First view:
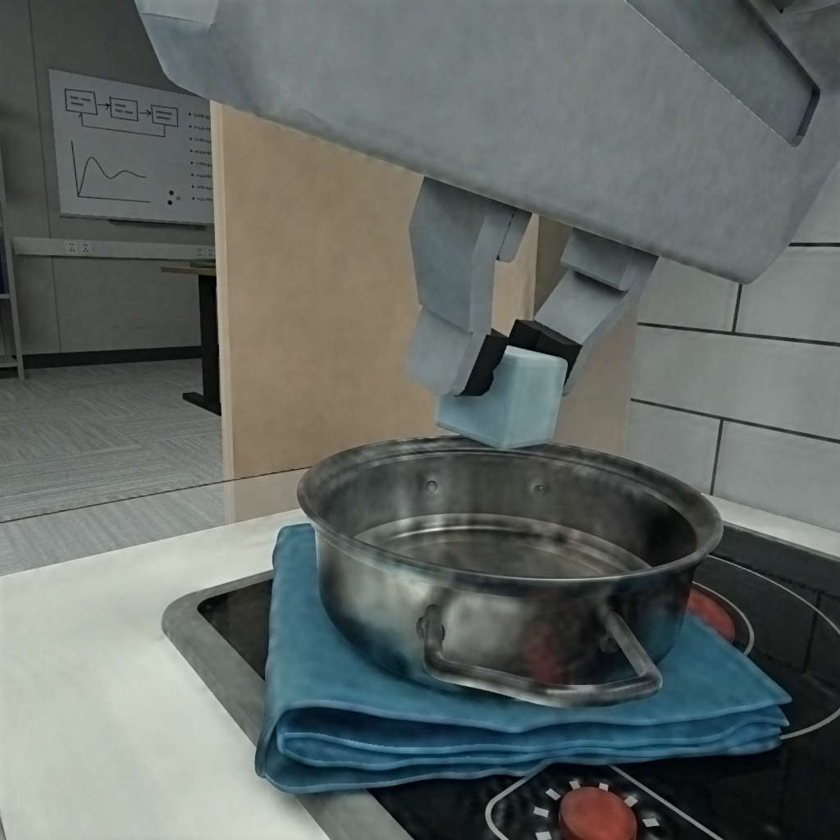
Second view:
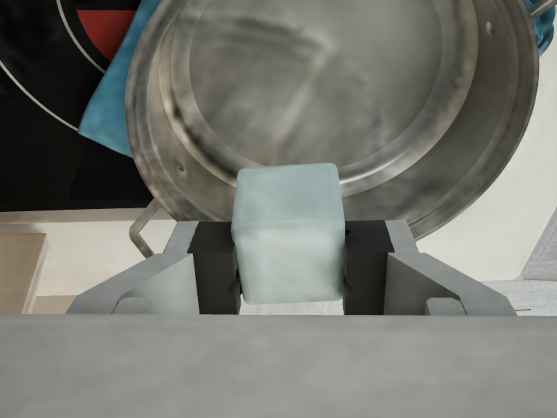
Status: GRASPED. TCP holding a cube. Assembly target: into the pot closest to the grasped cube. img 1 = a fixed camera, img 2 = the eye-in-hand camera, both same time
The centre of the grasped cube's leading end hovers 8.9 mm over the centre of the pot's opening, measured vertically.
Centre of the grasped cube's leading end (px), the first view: (492, 435)
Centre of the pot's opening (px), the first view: (502, 488)
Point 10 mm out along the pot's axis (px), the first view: (505, 449)
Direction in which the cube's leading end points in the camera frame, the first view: [-0.16, 0.96, 0.22]
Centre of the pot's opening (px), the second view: (333, 133)
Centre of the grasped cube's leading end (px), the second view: (290, 202)
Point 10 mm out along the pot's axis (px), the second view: (340, 157)
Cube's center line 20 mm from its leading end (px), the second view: (290, 257)
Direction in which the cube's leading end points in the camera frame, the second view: [0.01, -0.63, 0.78]
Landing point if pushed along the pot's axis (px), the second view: (286, 179)
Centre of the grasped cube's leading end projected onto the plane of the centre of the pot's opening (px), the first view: (490, 466)

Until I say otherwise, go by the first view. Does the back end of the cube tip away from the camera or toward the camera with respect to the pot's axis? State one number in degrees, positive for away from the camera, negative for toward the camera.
+1

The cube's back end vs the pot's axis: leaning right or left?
Right

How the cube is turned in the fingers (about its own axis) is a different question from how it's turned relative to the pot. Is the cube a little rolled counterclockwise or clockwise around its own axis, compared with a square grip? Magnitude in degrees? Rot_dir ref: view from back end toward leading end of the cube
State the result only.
Counterclockwise, 3°

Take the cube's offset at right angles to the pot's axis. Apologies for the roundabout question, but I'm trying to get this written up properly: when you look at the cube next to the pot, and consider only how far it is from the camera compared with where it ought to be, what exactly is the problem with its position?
It's too far from the camera

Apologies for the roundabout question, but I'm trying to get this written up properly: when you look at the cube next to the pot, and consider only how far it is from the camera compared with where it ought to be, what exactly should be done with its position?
Move it closer to the camera

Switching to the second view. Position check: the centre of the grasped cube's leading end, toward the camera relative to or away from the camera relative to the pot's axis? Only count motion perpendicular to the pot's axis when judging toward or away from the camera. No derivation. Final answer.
Away

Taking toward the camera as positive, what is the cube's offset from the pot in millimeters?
-11.7 mm
